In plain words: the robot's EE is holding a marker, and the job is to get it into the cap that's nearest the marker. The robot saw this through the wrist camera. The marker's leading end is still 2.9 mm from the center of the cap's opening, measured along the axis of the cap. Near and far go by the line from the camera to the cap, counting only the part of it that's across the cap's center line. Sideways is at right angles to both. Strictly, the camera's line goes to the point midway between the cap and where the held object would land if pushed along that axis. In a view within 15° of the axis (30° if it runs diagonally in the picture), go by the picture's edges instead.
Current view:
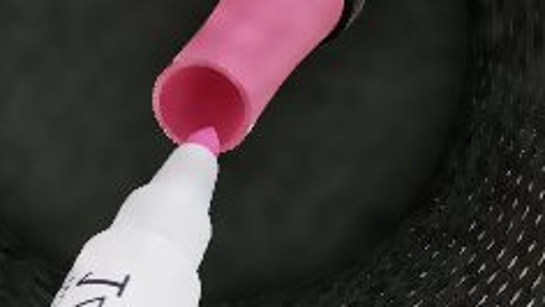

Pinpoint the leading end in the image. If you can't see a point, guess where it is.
[211, 130]

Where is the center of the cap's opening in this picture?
[201, 107]

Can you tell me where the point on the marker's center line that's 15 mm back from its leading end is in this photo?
[169, 216]

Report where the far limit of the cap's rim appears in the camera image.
[178, 138]

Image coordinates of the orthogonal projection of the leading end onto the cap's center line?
[192, 119]

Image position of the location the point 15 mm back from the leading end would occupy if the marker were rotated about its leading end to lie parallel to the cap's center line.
[160, 199]

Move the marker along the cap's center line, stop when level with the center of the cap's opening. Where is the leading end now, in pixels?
[219, 118]

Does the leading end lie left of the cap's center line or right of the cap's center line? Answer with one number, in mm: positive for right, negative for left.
2.1

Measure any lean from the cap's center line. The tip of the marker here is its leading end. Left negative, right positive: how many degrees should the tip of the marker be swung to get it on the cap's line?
6°

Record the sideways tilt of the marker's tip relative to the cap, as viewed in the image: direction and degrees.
Left, 6°

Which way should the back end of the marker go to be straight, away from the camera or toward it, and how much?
Toward the camera, 4 degrees.

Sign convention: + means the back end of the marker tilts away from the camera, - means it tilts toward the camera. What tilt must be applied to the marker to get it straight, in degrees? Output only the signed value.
-4
